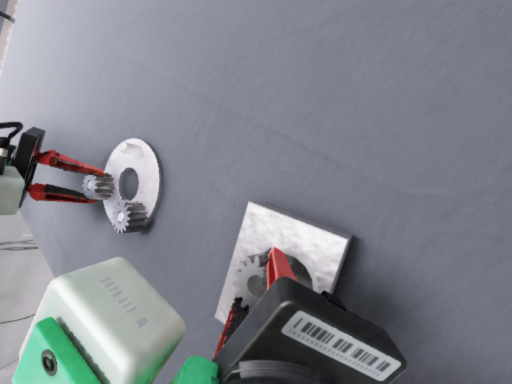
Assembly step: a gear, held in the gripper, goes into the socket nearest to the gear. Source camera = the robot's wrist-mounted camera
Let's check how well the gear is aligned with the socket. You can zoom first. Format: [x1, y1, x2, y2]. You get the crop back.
[230, 210, 350, 330]
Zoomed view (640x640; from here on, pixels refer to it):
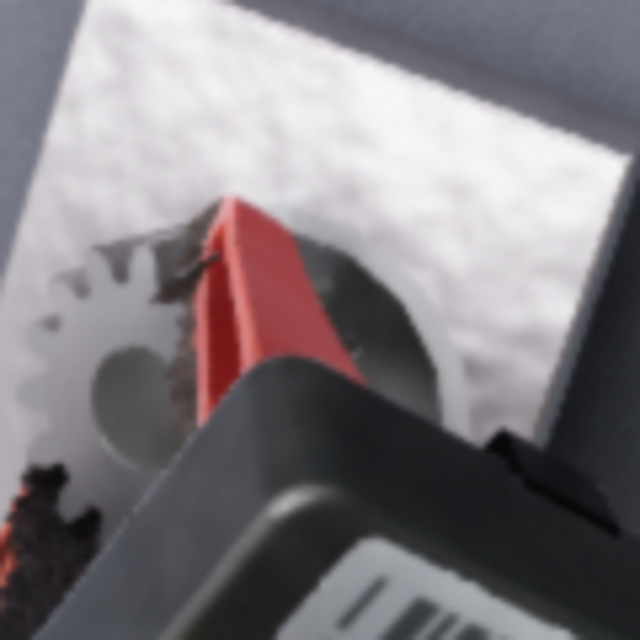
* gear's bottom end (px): (232, 362)
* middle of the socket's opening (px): (281, 394)
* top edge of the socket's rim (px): (280, 229)
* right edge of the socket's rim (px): (445, 423)
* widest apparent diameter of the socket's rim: 351 px
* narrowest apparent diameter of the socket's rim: 286 px
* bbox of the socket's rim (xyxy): [139, 230, 443, 564]
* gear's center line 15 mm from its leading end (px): (180, 388)
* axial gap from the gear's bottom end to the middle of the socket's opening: 3 mm
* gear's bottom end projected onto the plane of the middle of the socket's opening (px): (240, 356)
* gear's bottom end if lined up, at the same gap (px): (274, 400)
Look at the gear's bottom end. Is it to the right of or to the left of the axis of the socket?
left
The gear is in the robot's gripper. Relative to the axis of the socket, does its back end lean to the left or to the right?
left
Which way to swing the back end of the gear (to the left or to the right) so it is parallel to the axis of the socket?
right
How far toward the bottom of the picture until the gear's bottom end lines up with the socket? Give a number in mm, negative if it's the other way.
5
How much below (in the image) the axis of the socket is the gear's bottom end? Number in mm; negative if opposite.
-5
